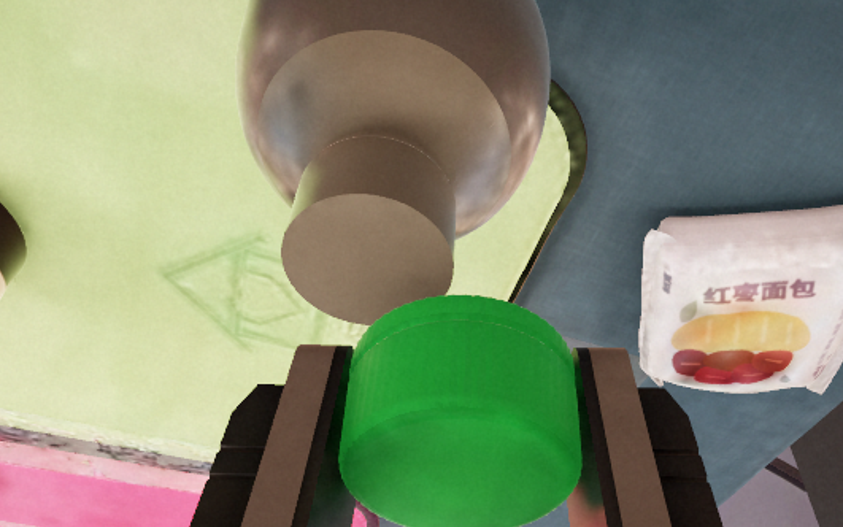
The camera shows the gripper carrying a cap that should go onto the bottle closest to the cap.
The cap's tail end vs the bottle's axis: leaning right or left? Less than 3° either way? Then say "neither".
neither
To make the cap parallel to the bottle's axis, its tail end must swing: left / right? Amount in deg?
0°
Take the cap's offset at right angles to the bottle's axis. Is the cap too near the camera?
No
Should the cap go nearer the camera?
Yes
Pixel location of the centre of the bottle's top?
[368, 266]
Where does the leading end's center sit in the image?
[463, 372]
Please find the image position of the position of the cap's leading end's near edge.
[477, 291]
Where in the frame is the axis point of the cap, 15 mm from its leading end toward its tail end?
[461, 464]
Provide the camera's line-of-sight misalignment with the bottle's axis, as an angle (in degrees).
41°
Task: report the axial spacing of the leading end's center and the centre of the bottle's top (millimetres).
16.9 mm
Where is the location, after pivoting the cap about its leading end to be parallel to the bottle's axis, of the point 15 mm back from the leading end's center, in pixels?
[461, 463]
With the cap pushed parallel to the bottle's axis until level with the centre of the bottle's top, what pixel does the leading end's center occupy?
[464, 289]
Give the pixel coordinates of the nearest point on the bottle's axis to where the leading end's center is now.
[354, 348]
